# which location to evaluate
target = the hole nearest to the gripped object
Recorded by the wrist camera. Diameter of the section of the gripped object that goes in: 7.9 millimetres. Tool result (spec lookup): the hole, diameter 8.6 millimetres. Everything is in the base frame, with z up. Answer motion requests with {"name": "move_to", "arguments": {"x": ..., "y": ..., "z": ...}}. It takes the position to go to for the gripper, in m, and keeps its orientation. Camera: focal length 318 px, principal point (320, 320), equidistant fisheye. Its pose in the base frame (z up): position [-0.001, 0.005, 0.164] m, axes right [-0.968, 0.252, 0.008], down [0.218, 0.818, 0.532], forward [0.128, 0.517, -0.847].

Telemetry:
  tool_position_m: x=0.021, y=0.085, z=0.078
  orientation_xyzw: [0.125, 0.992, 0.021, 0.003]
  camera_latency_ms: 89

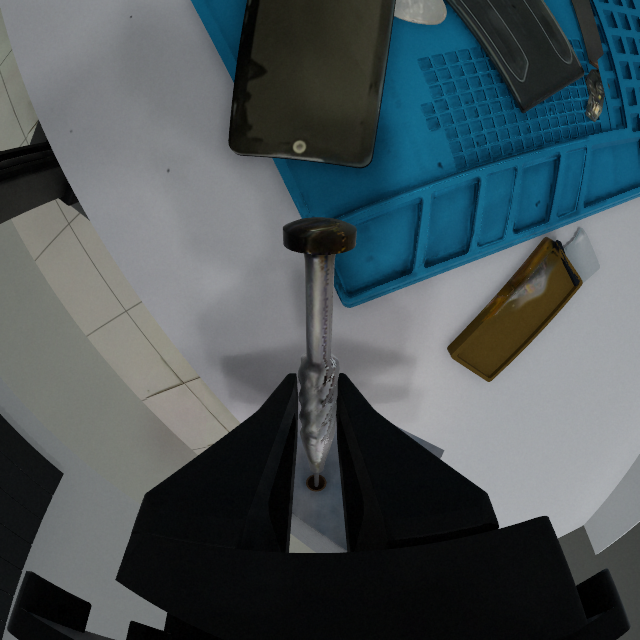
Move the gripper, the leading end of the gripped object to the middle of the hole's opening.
{"name": "move_to", "arguments": {"x": 0.021, "y": 0.086, "z": 0.076}}
